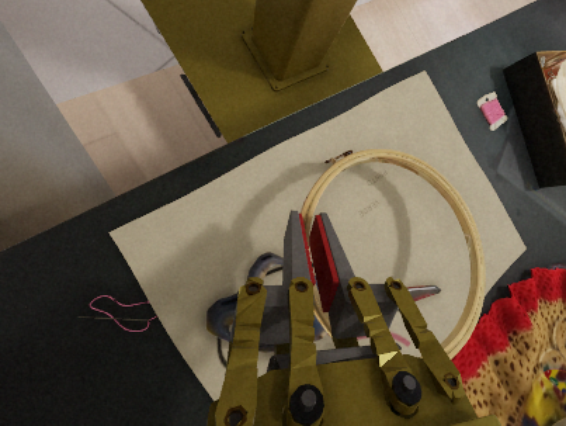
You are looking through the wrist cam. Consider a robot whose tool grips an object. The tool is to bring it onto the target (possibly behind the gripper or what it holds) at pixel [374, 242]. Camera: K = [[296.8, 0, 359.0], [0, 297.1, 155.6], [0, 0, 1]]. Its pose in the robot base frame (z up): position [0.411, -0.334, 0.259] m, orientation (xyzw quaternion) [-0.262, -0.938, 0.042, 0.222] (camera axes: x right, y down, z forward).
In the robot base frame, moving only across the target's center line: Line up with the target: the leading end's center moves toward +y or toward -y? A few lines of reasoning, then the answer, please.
Move toward the bottom of the picture ≈ 1.9 mm, along [0.67, 0.74, 0.00]
Move away from the viewer ≈ 9.7 mm, along [-0.74, 0.67, 0.00]
y: 1.9 × 0.74 + 9.7 × 0.67 = 7.9 mm
Answer: +y
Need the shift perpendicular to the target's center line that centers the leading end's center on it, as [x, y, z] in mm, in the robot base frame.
[-5.9, 8.0, 0.0]
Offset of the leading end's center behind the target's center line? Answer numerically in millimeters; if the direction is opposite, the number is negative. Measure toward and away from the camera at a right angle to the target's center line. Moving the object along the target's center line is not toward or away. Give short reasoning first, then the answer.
Leading end at (393, 243), target at (374, 242)
Gap along the axis ≈ 52.6 mm
Pushed straight on, it lands at (364, 239)
Its miss has a component of 9.6 px toward the viewer
Scale that way ≈ 0.98 px/mm
Offset = 9.6 / 0.98 = 9.8 mm
Answer: -9.8
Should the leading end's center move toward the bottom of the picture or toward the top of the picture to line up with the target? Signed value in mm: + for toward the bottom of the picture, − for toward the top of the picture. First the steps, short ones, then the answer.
Leading end at (393, 243), target at (374, 242)
Gap along the axis ≈ 52.6 mm
Pushed straight on, it lands at (364, 239)
Its miss has a component of 2.2 px toward the top of the picture
Scale that way ≈ 1.13 px/mm
Offset = 2.2 / 1.13 = 1.9 mm
Answer: 1.9
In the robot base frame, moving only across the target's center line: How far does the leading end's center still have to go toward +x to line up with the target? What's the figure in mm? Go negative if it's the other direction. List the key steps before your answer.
Move toward the bottom of the picture ≈ 1.9 mm, along [0.67, 0.74, 0.00]
Move away from the viewer ≈ 9.7 mm, along [-0.74, 0.67, 0.00]
x: 1.9 × 0.67 + 9.7 × -0.74 = -5.9 mm
Answer: -5.9
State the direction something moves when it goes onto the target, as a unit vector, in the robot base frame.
[0.00, 0.00, -1.00]
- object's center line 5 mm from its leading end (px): (396, 241)
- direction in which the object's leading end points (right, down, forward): [-0.41, 0.42, 0.81]
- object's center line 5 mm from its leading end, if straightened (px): (396, 243)
